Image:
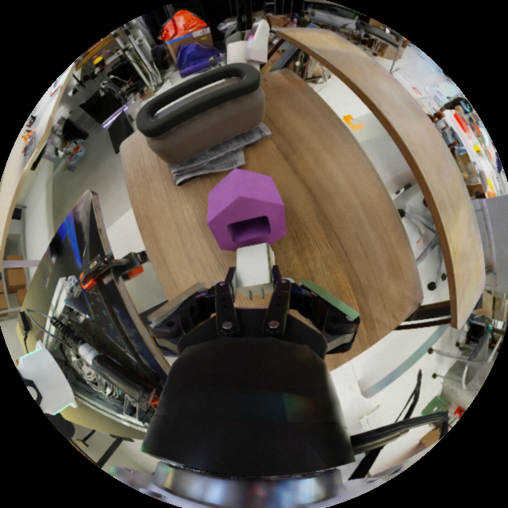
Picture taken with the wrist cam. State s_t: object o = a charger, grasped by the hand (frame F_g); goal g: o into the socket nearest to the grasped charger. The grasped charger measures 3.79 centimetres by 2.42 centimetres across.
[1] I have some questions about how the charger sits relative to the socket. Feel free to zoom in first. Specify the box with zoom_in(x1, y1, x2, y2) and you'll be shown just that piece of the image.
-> zoom_in(170, 200, 290, 320)
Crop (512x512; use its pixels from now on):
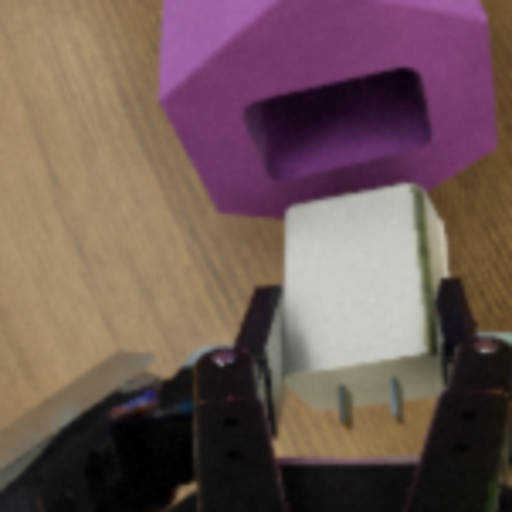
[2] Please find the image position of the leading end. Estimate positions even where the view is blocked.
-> [365, 218]
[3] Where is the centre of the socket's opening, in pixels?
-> [340, 126]
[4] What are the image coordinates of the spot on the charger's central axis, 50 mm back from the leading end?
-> [369, 393]
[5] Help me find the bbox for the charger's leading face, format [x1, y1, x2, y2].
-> [286, 180, 443, 254]
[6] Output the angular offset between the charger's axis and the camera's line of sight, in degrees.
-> 53°
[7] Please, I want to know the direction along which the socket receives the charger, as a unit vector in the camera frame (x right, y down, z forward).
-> [-0.15, -0.79, 0.59]
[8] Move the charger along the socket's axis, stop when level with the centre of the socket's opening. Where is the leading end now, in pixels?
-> [361, 197]
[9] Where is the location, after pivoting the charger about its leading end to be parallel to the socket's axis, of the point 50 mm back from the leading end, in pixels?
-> [399, 390]
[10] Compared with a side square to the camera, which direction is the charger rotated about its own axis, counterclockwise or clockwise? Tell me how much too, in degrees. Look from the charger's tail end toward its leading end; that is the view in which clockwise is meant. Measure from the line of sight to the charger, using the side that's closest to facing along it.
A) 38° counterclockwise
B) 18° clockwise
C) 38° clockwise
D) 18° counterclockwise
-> D
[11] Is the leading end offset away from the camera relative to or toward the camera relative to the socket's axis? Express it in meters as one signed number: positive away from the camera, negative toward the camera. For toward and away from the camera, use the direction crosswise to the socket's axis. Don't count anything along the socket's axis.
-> 0.0287
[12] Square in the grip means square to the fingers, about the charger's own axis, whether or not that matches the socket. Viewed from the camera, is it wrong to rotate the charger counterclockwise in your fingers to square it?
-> Yes
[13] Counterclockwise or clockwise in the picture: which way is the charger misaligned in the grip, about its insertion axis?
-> counterclockwise
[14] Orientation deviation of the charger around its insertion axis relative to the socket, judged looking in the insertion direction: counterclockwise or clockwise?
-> counterclockwise
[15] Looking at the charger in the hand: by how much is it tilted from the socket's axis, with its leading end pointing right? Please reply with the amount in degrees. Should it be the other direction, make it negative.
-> 8
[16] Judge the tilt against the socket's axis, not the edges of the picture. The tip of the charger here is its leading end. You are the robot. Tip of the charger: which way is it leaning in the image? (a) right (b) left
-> a
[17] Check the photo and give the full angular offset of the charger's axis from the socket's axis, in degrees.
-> 8°
